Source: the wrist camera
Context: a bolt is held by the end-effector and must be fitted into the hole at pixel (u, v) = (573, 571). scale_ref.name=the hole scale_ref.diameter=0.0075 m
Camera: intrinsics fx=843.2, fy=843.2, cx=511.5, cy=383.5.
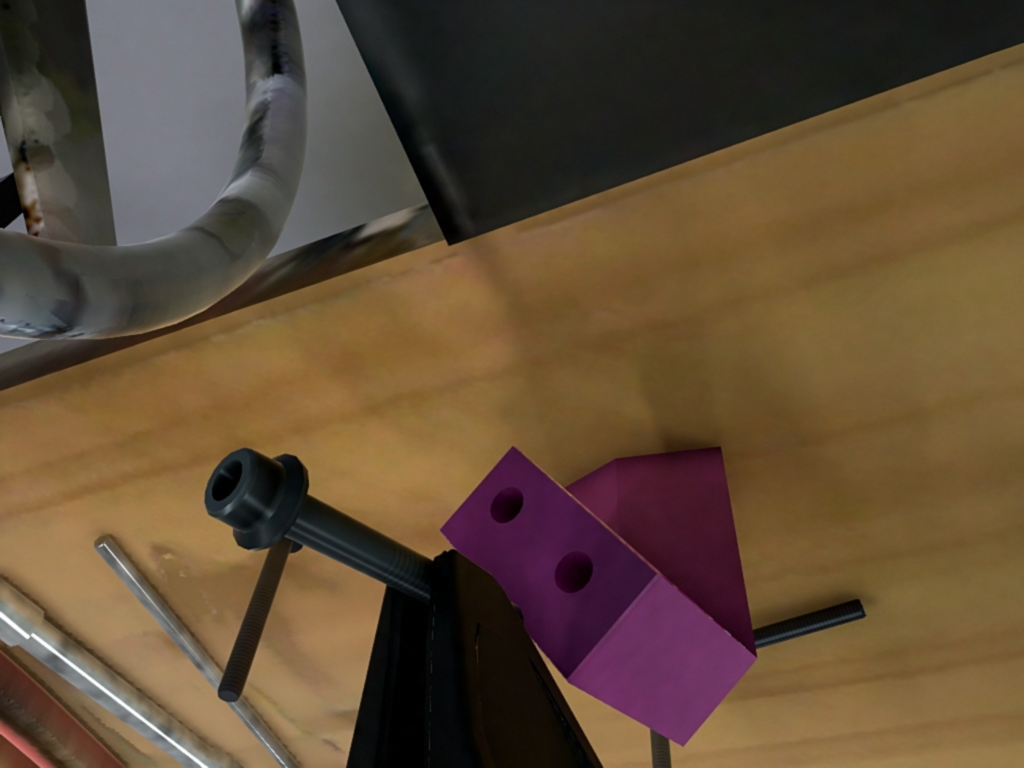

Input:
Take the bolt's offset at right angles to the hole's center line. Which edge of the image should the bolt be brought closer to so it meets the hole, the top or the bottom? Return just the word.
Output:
top
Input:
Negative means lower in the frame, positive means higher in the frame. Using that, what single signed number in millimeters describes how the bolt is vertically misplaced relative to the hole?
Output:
-12.5 mm
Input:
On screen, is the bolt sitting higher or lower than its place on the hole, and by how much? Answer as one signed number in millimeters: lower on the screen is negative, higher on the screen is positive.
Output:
-12.5 mm
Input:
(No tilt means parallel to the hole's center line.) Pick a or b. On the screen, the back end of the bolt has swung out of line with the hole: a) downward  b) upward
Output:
a
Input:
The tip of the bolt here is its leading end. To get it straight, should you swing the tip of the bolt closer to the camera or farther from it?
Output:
farther
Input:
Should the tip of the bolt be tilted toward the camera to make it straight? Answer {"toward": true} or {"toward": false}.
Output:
{"toward": false}
